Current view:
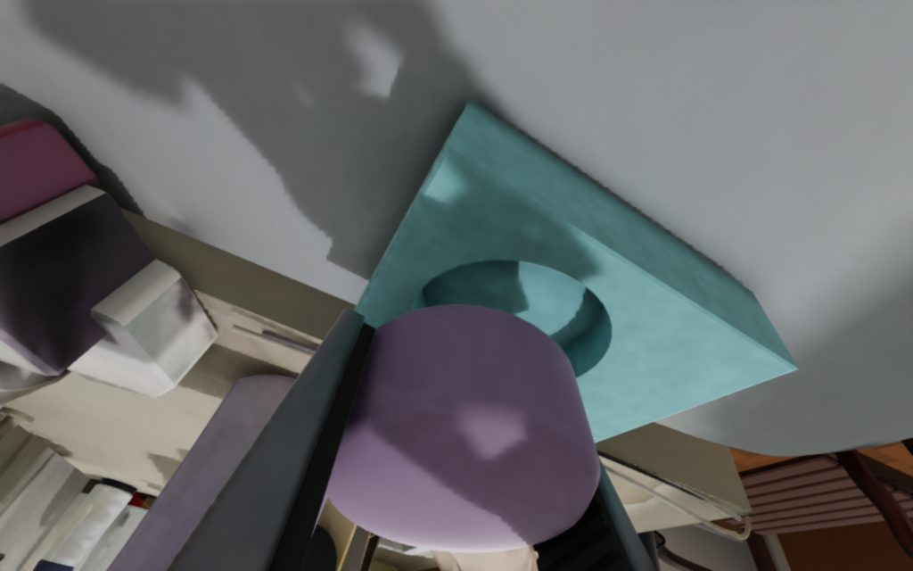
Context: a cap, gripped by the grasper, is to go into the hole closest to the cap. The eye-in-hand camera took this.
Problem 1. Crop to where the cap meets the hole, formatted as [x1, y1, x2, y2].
[160, 100, 630, 570]
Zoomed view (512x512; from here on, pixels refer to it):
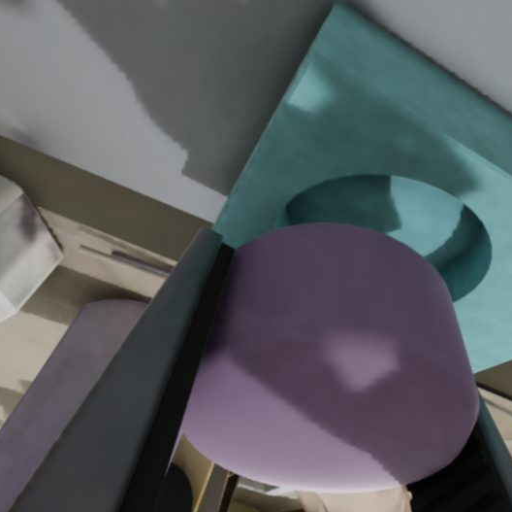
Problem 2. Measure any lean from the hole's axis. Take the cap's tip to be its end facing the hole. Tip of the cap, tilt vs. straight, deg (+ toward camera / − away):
-10°
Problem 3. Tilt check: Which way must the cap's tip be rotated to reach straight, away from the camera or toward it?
The tip must be rotated 10° toward the camera.
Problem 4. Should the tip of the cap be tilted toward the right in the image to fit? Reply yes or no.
yes
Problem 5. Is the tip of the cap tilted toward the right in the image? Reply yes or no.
no
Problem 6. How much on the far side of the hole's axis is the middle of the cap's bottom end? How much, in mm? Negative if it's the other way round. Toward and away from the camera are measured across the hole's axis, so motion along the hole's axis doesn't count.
0
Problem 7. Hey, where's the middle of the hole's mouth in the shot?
[376, 257]
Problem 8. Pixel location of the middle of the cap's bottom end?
[327, 314]
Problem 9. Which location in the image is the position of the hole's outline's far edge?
[365, 312]
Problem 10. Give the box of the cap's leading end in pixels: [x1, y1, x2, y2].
[209, 220, 450, 380]
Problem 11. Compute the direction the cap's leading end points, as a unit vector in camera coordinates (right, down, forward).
[0.05, -0.57, 0.82]
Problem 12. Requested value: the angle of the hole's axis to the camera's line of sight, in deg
52°
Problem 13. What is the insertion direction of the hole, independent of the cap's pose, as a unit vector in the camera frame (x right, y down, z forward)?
[0.17, -0.68, 0.71]
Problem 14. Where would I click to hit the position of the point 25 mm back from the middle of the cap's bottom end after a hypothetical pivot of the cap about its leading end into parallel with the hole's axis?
[305, 433]
